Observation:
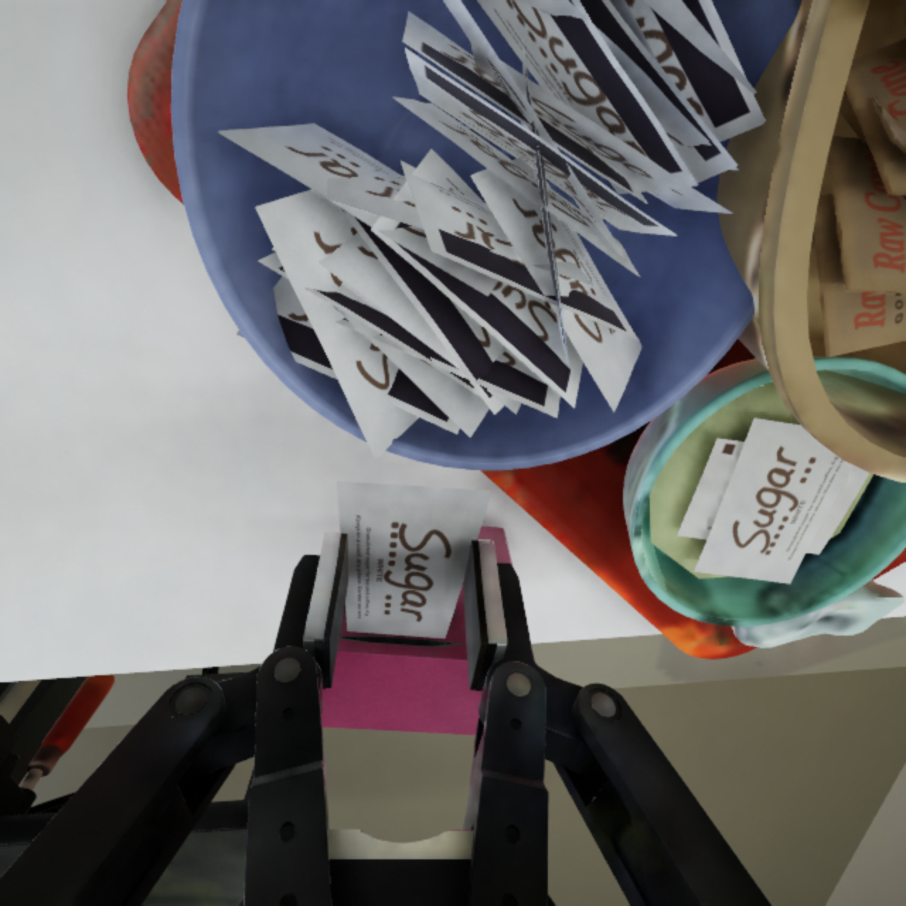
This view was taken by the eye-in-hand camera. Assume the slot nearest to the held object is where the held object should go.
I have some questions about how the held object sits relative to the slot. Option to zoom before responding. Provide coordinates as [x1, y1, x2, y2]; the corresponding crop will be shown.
[250, 420, 540, 710]
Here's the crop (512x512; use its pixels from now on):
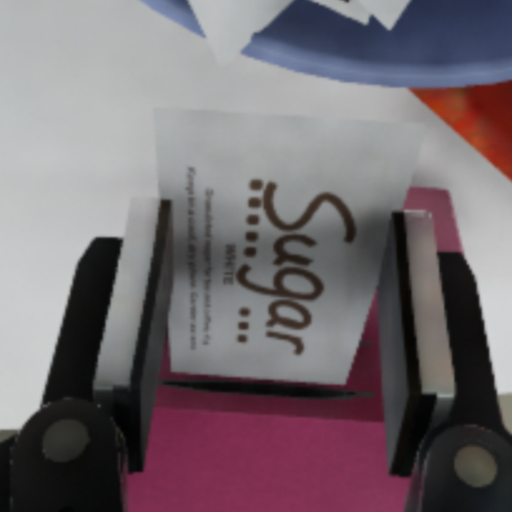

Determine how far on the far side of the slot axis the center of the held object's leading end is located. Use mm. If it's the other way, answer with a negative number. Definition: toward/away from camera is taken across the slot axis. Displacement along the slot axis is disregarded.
0.3

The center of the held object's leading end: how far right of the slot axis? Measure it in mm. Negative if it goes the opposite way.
-0.6

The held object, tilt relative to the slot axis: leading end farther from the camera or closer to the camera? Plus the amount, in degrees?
8° farther

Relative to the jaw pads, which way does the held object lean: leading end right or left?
left

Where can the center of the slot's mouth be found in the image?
(260, 389)

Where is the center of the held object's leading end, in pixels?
(258, 378)

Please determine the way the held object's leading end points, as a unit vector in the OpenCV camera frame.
[-0.15, 0.83, 0.54]

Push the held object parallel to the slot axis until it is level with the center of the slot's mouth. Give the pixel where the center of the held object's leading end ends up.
(257, 387)

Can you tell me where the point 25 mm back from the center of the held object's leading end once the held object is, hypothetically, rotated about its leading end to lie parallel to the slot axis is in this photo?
(270, 275)
